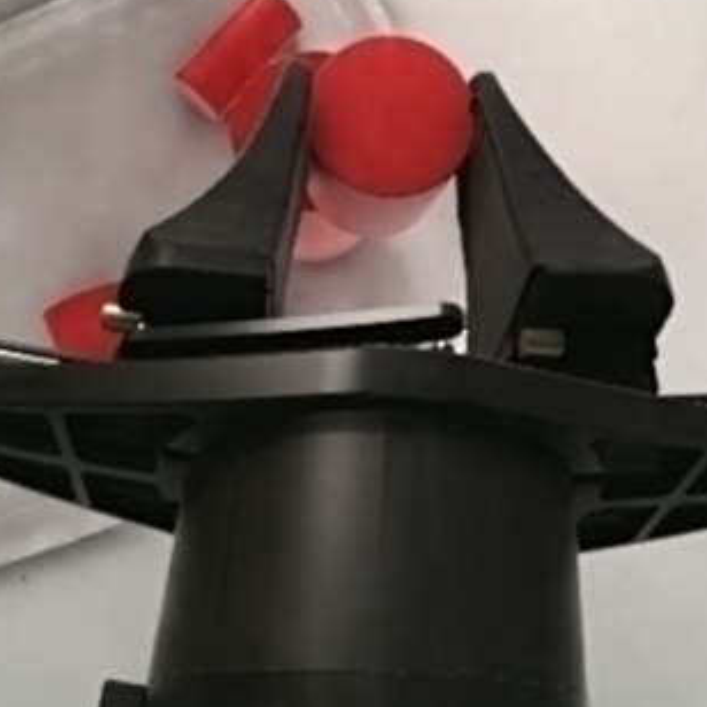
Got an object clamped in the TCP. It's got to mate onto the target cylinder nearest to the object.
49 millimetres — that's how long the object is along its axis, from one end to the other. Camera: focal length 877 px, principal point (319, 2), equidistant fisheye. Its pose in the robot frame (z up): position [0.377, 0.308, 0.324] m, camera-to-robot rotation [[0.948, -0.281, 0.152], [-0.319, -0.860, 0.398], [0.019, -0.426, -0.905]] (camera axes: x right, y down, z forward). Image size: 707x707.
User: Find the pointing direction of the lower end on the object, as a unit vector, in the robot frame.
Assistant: [0.00, 0.00, -1.00]

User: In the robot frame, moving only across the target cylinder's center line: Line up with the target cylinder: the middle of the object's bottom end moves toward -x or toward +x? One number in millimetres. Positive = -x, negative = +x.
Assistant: 10

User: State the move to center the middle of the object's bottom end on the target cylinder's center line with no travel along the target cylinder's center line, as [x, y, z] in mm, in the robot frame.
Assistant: [-10.0, 16.9, 0.0]

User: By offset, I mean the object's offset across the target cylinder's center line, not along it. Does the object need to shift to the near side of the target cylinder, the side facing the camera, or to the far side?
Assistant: far

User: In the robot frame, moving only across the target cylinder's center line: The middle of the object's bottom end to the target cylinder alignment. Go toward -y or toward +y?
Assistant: +y
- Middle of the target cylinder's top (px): (314, 128)
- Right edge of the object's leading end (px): (440, 182)
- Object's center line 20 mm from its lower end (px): (379, 150)
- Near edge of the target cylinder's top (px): (299, 211)
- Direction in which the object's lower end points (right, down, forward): [-0.02, 0.42, 0.91]
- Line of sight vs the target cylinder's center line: 17.0°
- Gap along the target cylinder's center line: 4 mm
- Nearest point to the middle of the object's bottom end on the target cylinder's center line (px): (315, 123)
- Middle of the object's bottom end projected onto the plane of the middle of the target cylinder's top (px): (371, 175)
